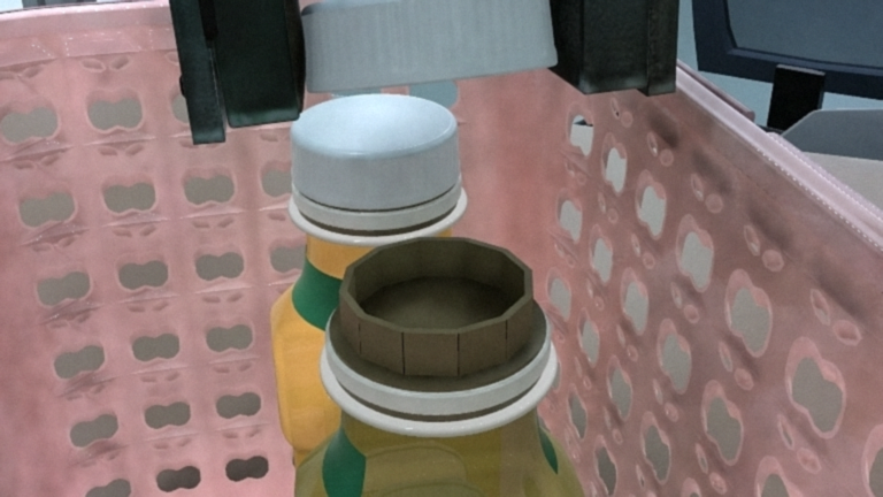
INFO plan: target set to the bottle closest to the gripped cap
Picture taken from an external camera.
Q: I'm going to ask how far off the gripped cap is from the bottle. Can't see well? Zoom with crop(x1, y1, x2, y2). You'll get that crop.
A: crop(130, 0, 580, 450)
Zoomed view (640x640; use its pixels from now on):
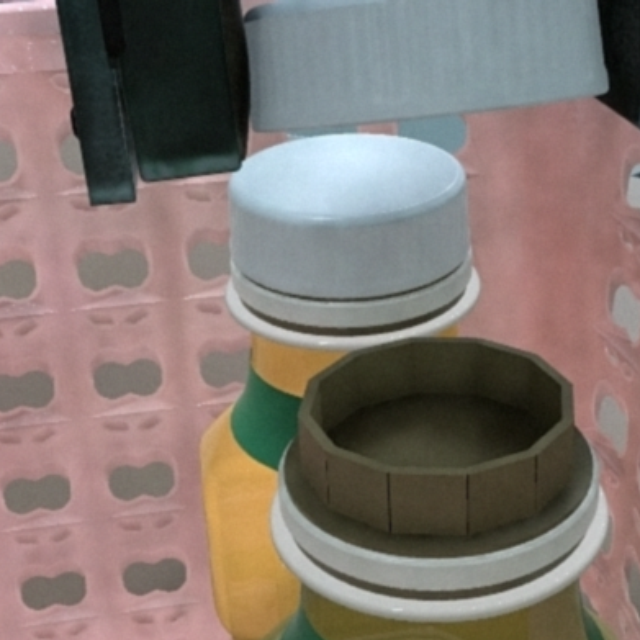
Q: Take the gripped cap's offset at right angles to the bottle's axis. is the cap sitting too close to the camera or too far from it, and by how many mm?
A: too far from the camera, 3 mm
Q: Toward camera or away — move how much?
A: 3 mm toward the camera.
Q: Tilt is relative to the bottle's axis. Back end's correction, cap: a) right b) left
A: a
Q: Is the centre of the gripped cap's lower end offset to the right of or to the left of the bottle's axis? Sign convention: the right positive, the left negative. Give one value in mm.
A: 0
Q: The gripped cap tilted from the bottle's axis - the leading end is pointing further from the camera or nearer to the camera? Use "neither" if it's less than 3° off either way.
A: Nearer
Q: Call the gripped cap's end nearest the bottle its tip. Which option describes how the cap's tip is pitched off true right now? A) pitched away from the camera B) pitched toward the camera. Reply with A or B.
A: B
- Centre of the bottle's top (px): (437, 398)
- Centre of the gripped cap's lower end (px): (430, 111)
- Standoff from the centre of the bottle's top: 34 mm
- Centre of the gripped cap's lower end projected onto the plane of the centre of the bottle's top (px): (434, 384)
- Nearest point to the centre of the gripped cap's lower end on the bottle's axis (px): (433, 122)
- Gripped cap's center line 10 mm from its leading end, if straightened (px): (428, 21)
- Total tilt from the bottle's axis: 18°
